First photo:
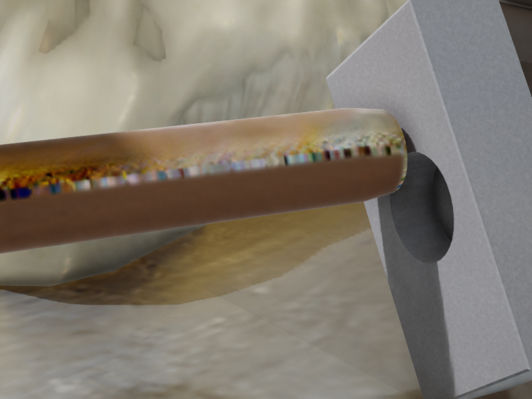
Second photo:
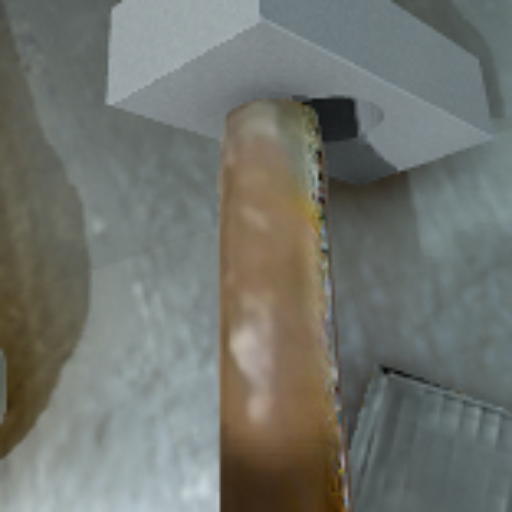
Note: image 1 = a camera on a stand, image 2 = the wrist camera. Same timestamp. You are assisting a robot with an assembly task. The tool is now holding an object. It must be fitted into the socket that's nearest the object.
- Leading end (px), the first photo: x=389, y=151
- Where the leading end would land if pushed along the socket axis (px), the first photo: x=394, y=151
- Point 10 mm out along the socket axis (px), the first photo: x=390, y=214
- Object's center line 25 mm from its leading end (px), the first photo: x=313, y=161
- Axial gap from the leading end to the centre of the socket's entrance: 2 mm
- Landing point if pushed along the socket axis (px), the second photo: x=270, y=108
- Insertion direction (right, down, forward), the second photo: [-0.09, -0.89, 0.44]
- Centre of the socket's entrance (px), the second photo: x=327, y=121
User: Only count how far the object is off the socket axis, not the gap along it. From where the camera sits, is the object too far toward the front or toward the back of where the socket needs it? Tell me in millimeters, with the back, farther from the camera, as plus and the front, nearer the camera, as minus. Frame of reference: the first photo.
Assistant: +9 mm
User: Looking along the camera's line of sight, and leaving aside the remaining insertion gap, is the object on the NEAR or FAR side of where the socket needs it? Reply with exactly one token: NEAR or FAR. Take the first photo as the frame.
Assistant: FAR
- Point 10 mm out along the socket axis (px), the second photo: x=330, y=154
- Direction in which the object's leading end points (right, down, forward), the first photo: [0.89, -0.13, 0.44]
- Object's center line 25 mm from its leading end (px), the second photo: x=275, y=202
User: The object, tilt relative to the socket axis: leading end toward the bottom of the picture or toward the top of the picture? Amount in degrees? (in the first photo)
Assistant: 1.3° down
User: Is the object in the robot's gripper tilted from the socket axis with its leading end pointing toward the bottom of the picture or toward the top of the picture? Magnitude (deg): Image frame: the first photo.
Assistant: 1.3° down
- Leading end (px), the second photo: x=270, y=113
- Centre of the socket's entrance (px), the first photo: x=420, y=208
